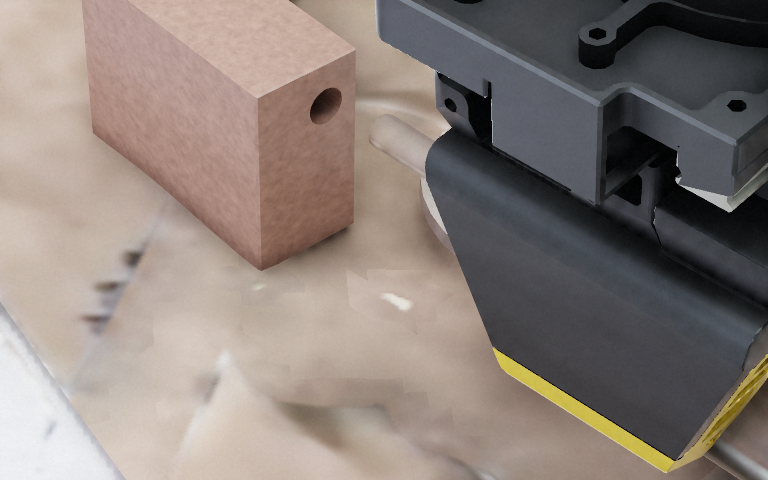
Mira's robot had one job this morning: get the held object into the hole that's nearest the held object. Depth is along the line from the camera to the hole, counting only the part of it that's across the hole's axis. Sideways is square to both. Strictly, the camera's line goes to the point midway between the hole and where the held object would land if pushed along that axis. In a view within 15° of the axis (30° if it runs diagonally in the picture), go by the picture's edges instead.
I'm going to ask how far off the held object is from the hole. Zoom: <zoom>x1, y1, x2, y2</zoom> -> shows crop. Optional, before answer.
<zoom>290, 40, 420, 170</zoom>
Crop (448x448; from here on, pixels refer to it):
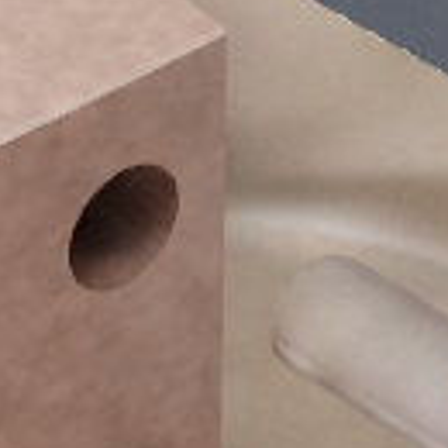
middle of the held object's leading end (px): (311, 307)
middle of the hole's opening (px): (123, 227)
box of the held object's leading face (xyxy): [268, 250, 354, 364]
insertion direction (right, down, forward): [-0.65, -0.51, 0.56]
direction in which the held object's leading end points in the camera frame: [-0.74, -0.48, 0.47]
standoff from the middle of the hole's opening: 7.1 mm
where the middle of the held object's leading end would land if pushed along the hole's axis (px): (226, 244)

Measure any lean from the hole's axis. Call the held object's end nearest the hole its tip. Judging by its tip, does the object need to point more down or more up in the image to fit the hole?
up

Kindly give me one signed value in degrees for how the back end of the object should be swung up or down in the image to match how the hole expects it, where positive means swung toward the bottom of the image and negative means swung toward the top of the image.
+4°

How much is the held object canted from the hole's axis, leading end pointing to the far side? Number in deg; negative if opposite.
-6

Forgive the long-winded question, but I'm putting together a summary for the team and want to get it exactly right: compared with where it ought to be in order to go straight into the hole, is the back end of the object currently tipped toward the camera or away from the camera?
Away

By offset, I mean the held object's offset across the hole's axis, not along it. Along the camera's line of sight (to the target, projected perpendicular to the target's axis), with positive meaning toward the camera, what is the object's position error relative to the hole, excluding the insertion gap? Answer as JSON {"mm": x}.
{"mm": -8.2}

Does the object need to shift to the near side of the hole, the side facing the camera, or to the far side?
near
